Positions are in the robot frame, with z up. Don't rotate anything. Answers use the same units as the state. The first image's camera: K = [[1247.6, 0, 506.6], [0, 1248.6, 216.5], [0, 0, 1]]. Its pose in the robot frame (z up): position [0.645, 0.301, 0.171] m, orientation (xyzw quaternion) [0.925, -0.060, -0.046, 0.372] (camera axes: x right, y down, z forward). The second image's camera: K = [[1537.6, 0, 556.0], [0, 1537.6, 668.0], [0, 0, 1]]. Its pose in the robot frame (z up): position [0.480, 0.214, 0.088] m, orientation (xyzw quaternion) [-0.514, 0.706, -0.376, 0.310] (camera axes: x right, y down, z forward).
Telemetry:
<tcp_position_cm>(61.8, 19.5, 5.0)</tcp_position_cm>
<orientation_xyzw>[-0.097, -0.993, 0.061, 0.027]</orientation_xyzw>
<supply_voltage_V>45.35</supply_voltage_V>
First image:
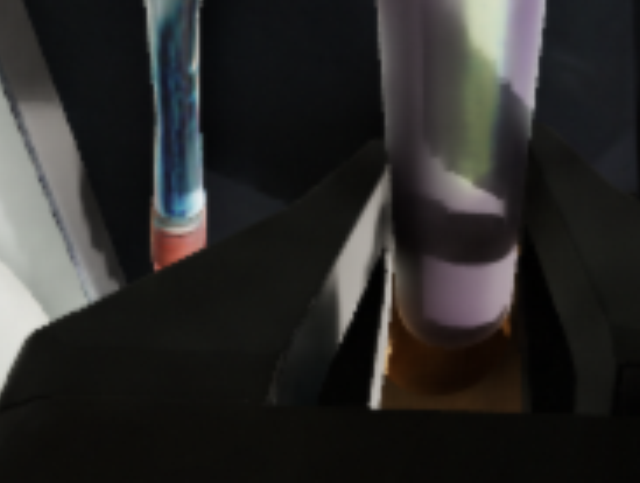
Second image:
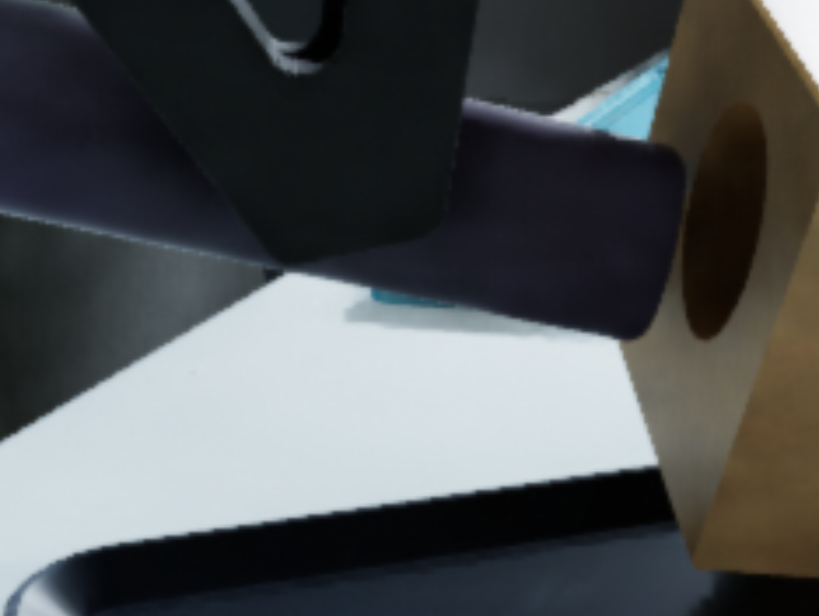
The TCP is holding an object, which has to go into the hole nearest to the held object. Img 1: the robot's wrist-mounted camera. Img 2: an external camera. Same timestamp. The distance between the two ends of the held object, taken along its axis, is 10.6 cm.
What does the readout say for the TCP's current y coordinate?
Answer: 19.5
